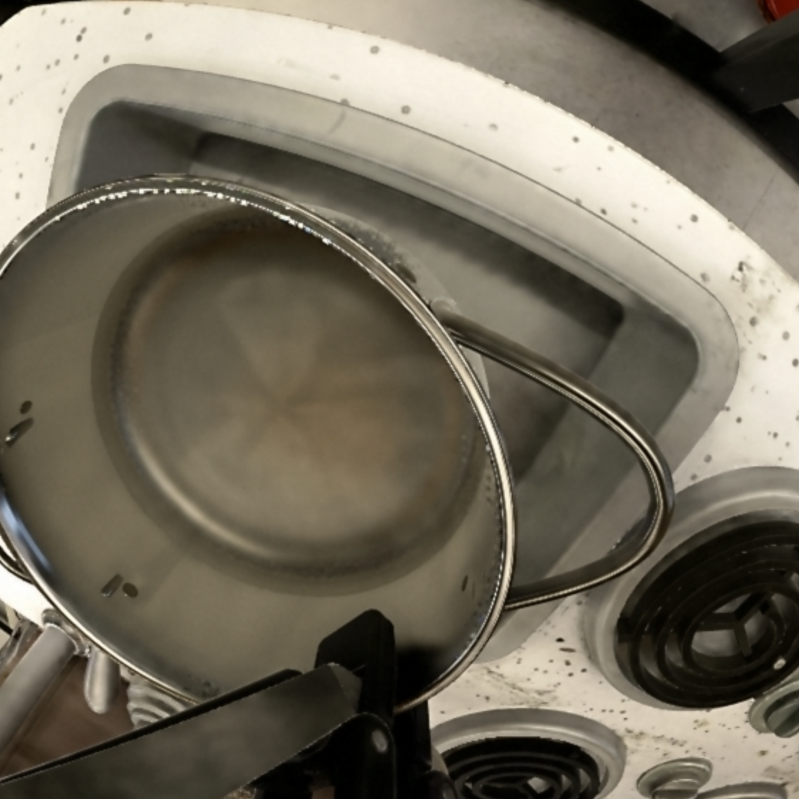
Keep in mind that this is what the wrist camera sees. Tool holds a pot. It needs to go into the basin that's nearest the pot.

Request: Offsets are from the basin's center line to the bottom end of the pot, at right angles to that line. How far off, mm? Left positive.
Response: -5 mm
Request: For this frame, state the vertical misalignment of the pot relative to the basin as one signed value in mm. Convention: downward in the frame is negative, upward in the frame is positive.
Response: +4 mm
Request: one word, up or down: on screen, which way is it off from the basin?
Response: up
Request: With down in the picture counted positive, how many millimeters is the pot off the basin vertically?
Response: -4 mm
